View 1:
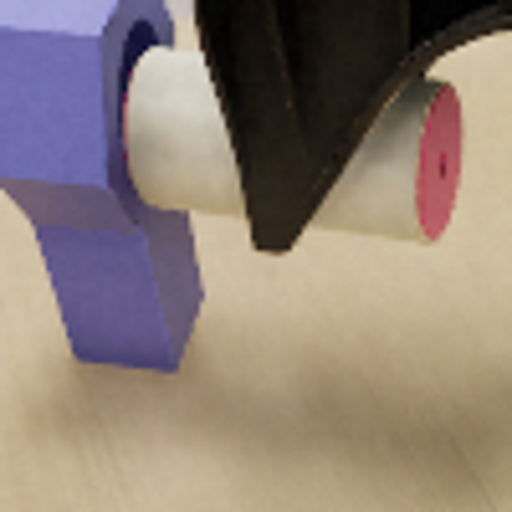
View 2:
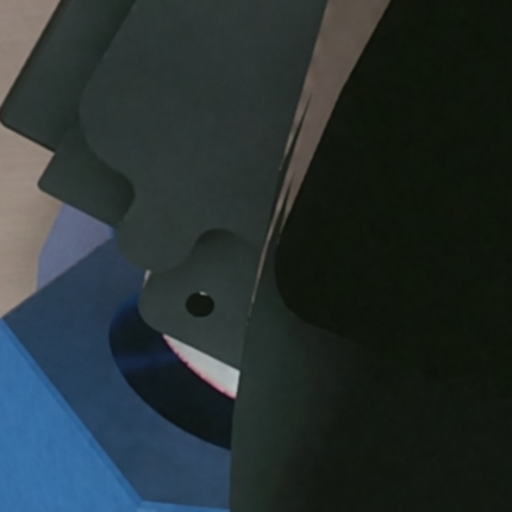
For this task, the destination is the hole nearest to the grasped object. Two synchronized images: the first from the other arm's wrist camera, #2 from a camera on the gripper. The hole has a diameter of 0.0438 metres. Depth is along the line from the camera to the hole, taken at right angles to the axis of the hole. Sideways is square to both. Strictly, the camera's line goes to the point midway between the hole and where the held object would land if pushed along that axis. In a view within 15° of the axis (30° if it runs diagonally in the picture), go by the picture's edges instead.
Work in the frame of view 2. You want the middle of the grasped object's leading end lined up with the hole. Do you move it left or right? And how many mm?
0.1 mm left
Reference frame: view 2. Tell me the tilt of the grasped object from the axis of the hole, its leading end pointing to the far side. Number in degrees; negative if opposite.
0
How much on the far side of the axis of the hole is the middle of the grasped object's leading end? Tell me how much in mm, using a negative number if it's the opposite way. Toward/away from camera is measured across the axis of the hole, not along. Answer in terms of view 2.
+6.8
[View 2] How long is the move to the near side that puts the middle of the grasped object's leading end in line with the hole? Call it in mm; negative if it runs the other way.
+6.8
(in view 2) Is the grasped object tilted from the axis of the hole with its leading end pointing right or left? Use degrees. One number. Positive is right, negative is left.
-6
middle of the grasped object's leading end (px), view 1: [151, 128]
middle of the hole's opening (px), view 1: [143, 102]
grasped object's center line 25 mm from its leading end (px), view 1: [221, 137]
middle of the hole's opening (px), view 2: [238, 362]
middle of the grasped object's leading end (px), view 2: [255, 331]
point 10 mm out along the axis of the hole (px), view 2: [263, 313]
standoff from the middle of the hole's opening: 2.6 mm
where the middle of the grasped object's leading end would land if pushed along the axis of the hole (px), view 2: [248, 343]
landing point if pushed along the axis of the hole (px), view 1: [144, 127]
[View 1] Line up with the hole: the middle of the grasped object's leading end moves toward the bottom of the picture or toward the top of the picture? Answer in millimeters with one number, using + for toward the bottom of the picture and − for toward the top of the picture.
-6.7
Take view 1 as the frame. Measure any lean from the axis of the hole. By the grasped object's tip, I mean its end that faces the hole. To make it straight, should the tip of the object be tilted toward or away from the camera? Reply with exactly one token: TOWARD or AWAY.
TOWARD
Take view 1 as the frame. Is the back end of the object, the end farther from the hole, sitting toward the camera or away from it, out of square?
Toward the camera
